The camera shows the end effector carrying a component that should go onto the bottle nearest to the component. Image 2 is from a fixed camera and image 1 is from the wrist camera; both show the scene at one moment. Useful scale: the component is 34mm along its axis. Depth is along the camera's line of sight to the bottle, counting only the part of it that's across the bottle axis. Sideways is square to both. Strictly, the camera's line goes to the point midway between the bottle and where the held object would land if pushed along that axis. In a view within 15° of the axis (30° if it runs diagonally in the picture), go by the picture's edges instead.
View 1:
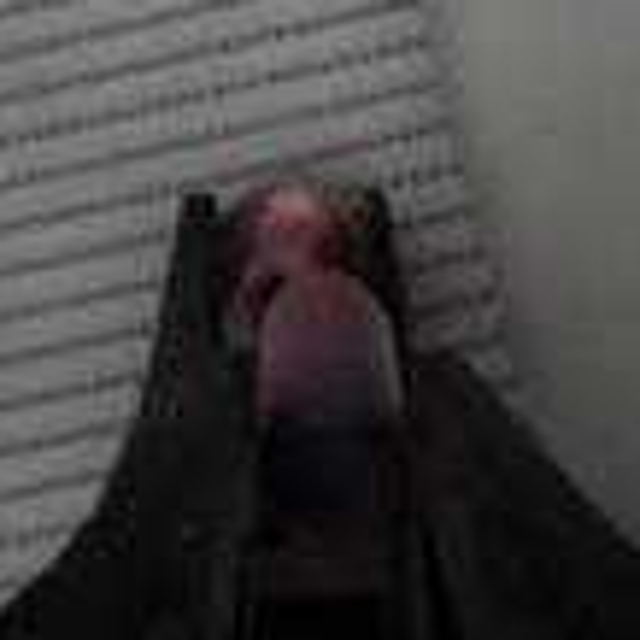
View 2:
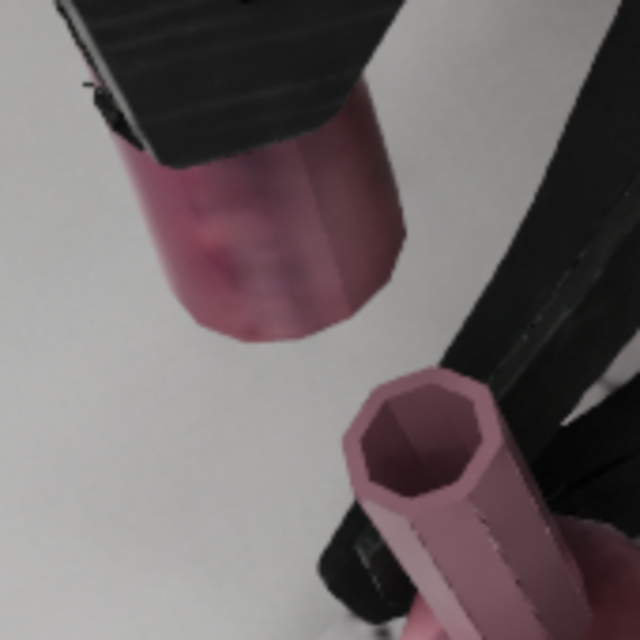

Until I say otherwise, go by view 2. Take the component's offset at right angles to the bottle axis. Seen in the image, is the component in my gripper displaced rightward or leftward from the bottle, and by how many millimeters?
Leftward, 1 mm
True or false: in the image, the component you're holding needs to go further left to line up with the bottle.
False
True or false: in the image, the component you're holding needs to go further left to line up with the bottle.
False
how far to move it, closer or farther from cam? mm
closer, 7 mm
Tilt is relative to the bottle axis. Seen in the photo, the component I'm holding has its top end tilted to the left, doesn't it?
No
